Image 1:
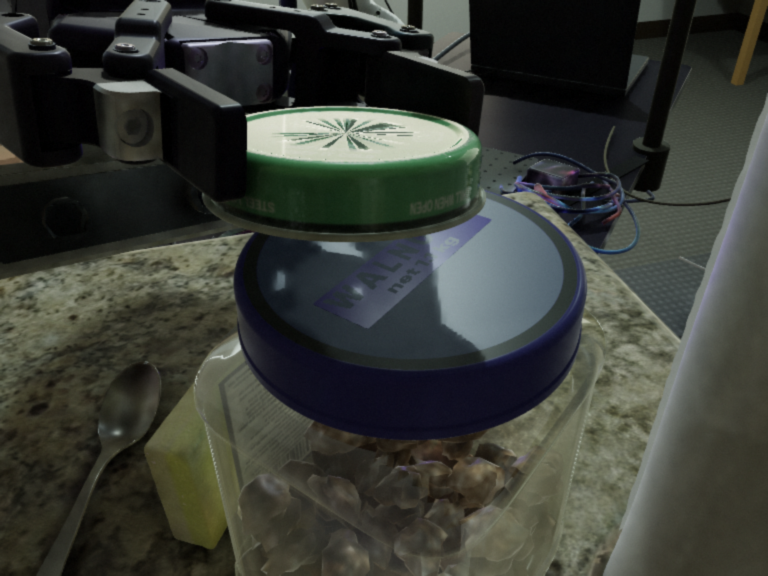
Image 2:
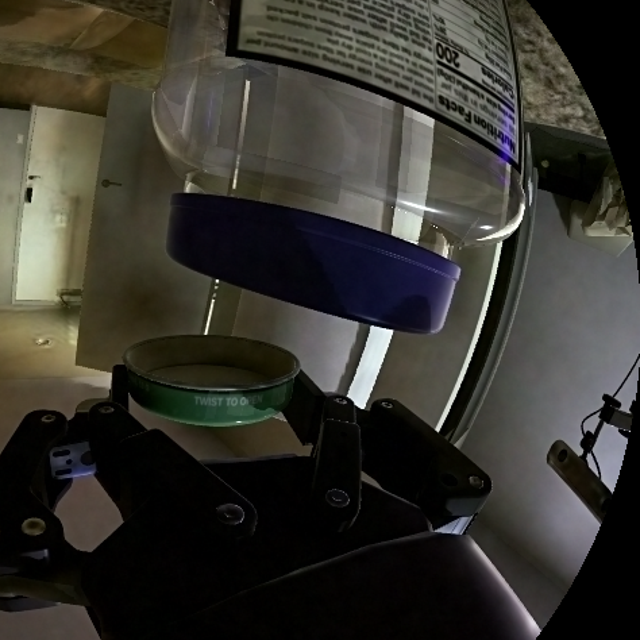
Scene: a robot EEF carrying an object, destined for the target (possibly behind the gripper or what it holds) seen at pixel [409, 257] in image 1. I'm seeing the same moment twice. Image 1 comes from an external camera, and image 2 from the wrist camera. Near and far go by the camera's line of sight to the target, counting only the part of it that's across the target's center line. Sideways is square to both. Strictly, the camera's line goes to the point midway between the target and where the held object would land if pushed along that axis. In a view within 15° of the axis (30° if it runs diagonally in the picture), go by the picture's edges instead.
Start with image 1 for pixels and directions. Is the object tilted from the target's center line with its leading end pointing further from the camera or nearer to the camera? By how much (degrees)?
Nearer, 11 degrees
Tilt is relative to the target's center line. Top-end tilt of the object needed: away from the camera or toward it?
The top end needs tilting 11° toward the camera.
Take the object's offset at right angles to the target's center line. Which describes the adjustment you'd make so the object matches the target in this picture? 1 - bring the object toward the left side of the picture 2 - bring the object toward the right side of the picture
2
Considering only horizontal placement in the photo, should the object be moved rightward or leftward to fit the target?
It should be moved rightward.
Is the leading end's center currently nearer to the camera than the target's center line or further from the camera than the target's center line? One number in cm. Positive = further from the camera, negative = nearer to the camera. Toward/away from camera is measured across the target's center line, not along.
-2.41
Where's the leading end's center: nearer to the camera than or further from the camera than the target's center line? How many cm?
Nearer, 2.41 cm
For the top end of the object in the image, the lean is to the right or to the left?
right
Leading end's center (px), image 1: [345, 192]
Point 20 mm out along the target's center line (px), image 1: [410, 203]
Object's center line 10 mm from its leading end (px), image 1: [345, 155]
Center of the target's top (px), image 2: [304, 283]
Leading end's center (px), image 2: [211, 353]
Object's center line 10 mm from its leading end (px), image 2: [210, 376]
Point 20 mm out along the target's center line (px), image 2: [292, 331]
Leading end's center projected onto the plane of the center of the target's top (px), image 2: [231, 266]
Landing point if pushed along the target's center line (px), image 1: [350, 302]
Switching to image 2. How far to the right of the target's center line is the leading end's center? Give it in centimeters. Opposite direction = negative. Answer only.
-3.00
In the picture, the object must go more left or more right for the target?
More right
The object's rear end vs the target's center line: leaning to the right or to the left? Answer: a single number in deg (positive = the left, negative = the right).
-11
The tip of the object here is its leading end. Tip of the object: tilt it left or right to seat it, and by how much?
Right by 11°
